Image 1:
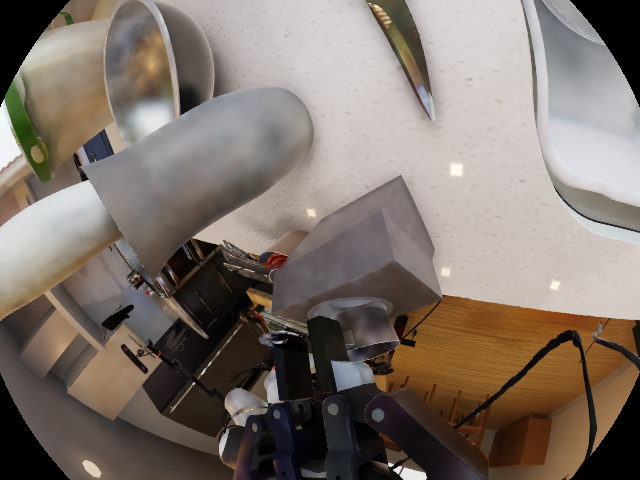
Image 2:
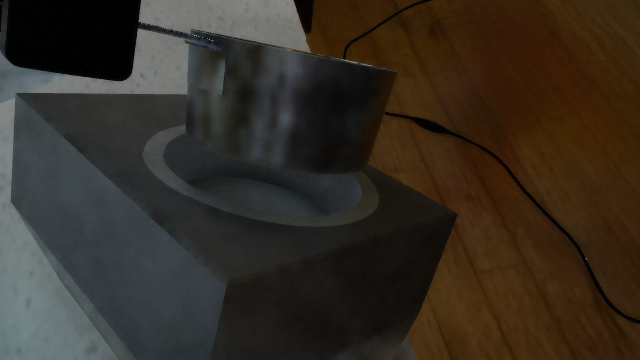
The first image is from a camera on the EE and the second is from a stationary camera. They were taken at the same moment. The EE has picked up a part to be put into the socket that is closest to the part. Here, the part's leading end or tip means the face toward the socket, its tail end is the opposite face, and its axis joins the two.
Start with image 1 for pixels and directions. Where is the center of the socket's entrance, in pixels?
[350, 314]

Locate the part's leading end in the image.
[353, 321]

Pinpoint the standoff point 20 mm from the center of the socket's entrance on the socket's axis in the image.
[352, 339]

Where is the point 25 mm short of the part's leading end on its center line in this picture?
[361, 351]

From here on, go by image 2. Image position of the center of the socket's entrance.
[265, 167]

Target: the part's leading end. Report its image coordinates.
[277, 149]

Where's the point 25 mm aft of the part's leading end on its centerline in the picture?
[294, 59]

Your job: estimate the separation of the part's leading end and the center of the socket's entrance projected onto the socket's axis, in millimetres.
5.0 mm

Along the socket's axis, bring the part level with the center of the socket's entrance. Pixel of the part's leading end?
[273, 165]

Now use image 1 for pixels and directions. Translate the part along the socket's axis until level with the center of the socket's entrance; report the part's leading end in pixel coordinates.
[353, 314]

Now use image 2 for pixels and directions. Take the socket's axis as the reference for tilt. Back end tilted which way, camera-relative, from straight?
Away from the camera.

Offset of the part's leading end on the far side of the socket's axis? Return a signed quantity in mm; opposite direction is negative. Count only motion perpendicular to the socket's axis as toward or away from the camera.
2.8

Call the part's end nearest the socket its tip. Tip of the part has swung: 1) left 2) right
2

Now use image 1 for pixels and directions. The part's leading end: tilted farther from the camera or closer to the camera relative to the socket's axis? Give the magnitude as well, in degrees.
farther, 1.5°

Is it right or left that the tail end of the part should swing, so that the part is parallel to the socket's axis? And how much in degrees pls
left, 8.8°

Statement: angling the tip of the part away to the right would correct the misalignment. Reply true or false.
true
